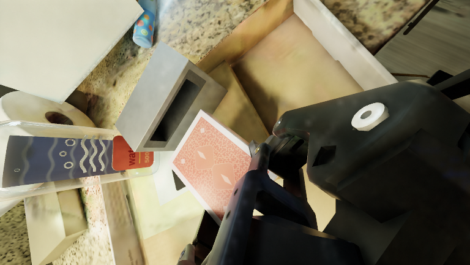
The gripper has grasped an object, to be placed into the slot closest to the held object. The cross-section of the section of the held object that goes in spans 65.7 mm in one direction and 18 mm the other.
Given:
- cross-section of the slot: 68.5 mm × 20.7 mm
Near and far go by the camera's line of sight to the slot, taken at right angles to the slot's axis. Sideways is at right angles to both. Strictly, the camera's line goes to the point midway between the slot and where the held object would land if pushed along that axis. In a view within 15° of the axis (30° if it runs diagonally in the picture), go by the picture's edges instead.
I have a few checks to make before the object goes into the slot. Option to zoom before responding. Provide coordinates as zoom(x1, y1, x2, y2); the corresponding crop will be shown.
zoom(100, 50, 260, 210)
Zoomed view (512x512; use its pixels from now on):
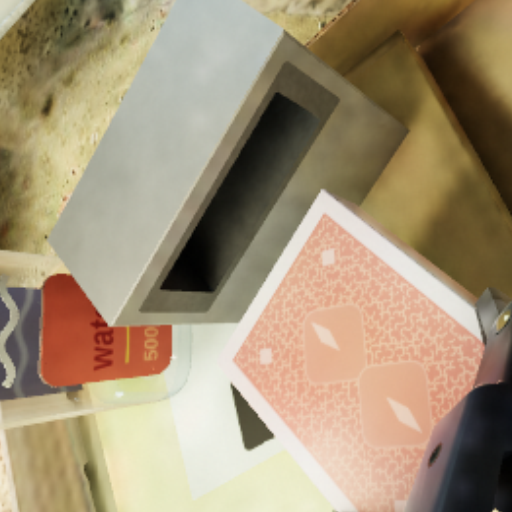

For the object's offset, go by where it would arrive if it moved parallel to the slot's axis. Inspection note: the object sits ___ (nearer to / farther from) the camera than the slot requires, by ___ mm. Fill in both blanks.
Farther from, 20.2 mm

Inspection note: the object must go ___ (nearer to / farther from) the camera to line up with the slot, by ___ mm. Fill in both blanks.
Nearer to, 20.2 mm

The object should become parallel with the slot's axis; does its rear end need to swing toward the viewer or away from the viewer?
away

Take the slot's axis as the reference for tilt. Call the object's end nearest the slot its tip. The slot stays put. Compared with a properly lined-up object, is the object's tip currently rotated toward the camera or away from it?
The tip is rotated 4° away from the camera.

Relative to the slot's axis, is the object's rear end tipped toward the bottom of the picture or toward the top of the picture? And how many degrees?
up, 1°

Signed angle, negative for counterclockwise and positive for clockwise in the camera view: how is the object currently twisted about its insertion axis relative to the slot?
2°

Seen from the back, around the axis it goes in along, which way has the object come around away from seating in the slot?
Clockwise
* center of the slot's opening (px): (241, 202)
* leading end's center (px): (285, 280)
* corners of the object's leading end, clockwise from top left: (321, 187), (355, 203), (255, 360), (212, 362)
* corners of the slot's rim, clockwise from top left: (276, 90), (321, 119), (213, 292), (157, 290)
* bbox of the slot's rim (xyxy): [157, 90, 321, 292]
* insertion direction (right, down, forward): [-0.72, -0.59, 0.37]
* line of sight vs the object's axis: 53°
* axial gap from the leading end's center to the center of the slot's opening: 18.1 mm
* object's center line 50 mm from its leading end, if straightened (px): (390, 385)
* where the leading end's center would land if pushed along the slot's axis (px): (253, 248)
